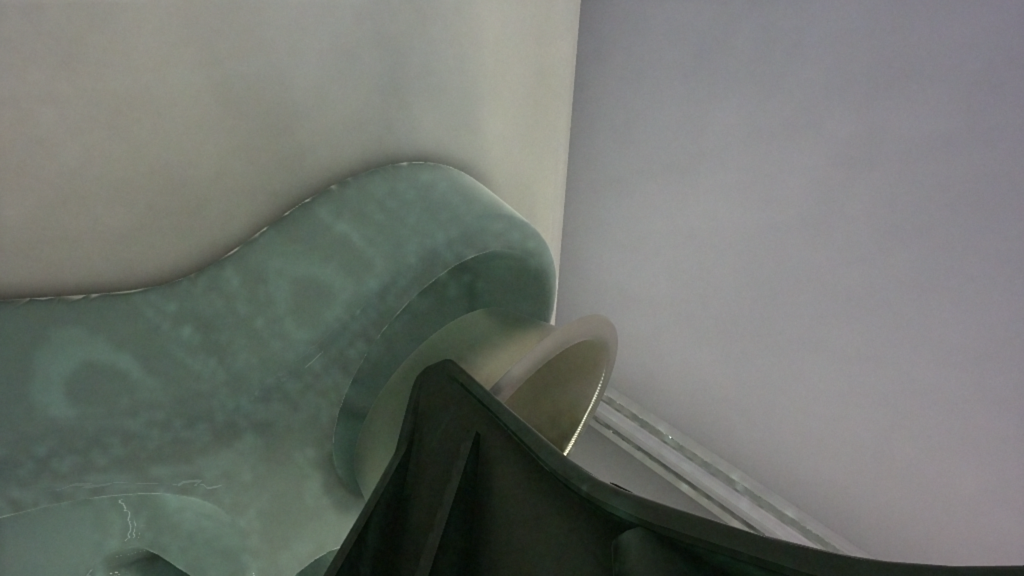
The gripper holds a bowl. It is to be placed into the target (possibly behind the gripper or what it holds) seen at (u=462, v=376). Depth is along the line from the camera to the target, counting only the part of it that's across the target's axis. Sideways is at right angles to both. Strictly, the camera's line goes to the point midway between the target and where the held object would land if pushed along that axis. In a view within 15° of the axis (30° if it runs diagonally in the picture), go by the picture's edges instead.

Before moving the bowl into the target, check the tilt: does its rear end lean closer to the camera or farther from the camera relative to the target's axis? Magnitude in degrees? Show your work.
Leading end at [448, 399]
10 mm back along its center line: [464, 413]
If it were straight, that would be at [464, 412]
The difference has a component of 0.2 px farther from the camera
At about 1.01 px/mm, that's 0.2 / 1.01 = 0.2 mm
Its rear end leans asin(0.2 / 10) = 1° that way, so its leading end points closer to the camera
Answer: Farther, 1°

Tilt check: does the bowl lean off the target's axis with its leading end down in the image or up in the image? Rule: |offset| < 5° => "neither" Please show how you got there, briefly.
Leading end at [448, 399]
10 mm back along its center line: [464, 413]
If it were straight, that would be at [464, 412]
The difference has a component of 0.5 px down in the image
At about 2.42 px/mm, that's 0.5 / 2.42 = 0.2 mm
Its rear end leans asin(0.2 / 10) = 1° that way, so its leading end points up in the image
Answer: neither
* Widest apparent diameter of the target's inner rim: 294 px
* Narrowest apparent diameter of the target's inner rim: 141 px
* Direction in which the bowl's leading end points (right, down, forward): [-0.74, -0.47, 0.49]
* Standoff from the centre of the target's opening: 2.3 mm
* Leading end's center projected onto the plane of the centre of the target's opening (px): [445, 396]
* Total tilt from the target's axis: 2°
